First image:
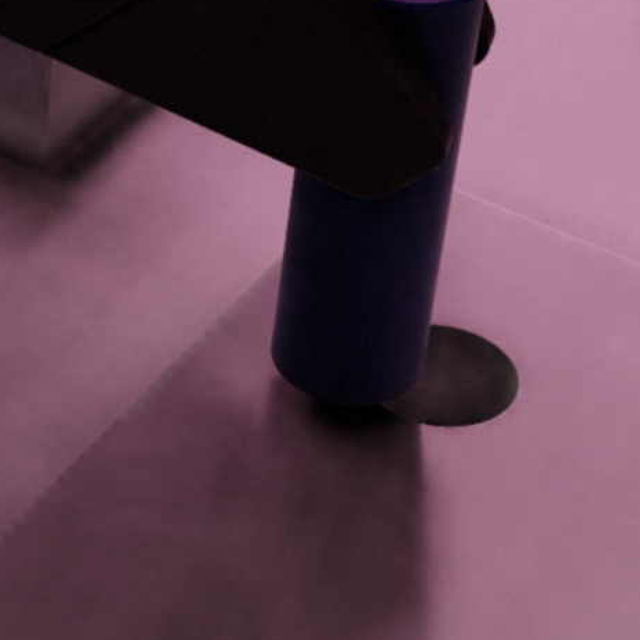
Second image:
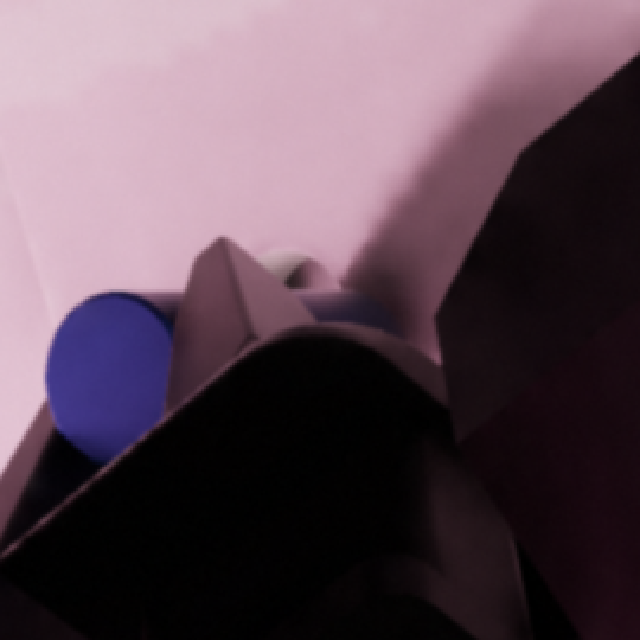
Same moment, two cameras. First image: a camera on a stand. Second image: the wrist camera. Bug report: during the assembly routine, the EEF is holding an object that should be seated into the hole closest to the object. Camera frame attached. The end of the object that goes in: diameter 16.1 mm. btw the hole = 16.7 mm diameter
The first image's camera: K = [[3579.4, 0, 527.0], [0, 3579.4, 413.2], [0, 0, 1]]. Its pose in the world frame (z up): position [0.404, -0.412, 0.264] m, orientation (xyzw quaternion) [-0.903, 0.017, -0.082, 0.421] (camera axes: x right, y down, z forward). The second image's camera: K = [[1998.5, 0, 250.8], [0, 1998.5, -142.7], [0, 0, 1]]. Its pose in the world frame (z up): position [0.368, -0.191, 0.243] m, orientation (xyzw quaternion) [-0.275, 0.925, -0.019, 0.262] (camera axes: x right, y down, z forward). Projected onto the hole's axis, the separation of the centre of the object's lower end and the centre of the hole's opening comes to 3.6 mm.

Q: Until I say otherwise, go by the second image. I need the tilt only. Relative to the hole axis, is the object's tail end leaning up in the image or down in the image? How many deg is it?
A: 0.4° up
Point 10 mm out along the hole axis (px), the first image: (451, 300)
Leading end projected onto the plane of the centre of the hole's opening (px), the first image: (343, 386)
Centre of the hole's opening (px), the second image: (284, 322)
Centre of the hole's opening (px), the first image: (439, 374)
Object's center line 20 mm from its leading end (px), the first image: (370, 206)
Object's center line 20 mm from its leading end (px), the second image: (262, 367)
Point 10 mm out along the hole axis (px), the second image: (244, 324)
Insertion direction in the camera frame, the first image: [-0.13, 0.76, 0.63]

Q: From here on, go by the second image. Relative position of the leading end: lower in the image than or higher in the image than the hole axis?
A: Lower
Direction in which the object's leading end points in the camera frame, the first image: [-0.15, 0.77, 0.62]

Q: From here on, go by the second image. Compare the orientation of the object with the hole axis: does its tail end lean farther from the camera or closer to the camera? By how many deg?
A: 1.3° farther
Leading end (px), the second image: (347, 360)
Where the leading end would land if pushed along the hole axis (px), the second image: (361, 359)
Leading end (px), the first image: (346, 359)

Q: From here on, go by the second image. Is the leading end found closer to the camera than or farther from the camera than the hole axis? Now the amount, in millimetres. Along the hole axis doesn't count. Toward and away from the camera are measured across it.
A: 10 mm closer
